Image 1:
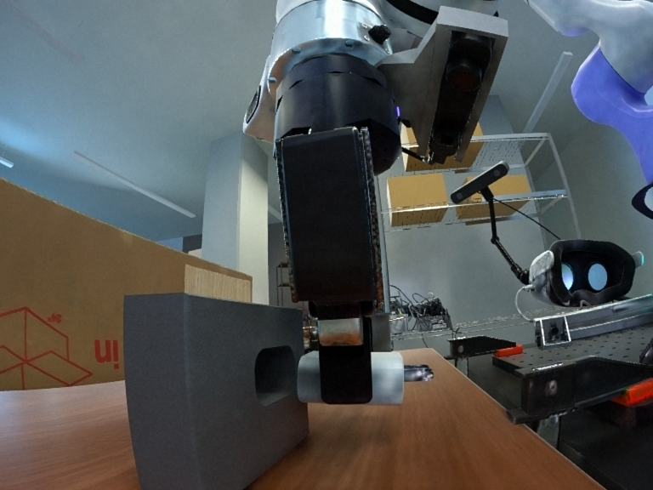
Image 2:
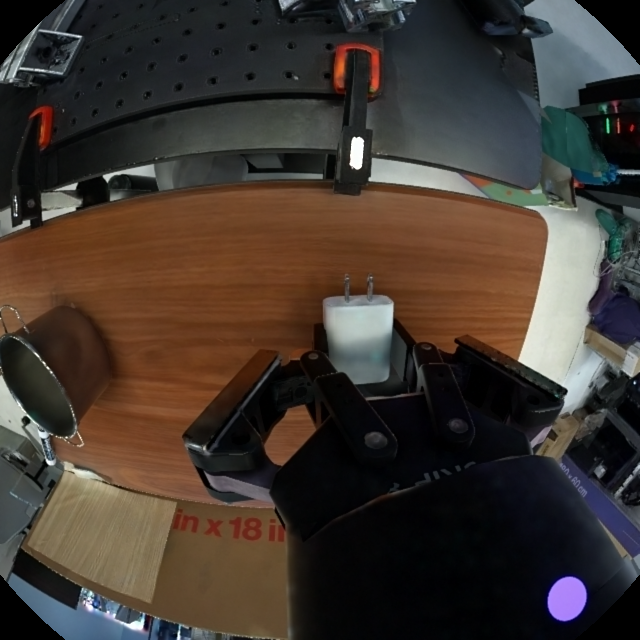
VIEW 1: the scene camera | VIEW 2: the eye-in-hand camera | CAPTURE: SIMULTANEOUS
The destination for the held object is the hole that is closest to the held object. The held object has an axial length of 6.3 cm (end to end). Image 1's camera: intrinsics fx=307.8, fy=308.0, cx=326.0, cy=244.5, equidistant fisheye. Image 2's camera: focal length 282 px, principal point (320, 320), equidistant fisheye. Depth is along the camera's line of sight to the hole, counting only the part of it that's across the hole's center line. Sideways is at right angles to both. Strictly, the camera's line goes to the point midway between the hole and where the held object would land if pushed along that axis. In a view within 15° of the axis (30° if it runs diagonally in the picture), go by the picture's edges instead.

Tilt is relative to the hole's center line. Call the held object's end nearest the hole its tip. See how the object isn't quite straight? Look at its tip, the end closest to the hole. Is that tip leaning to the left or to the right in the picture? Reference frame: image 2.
Right
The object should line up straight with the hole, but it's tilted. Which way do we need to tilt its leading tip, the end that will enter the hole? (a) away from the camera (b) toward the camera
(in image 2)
a
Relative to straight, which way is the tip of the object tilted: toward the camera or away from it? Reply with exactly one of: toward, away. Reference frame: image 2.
toward
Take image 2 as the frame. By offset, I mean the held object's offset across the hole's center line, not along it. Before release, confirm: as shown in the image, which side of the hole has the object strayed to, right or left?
Left
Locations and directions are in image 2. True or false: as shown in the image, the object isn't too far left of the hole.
False
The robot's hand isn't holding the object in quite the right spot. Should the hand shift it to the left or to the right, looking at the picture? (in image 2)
It should shift it to the right.
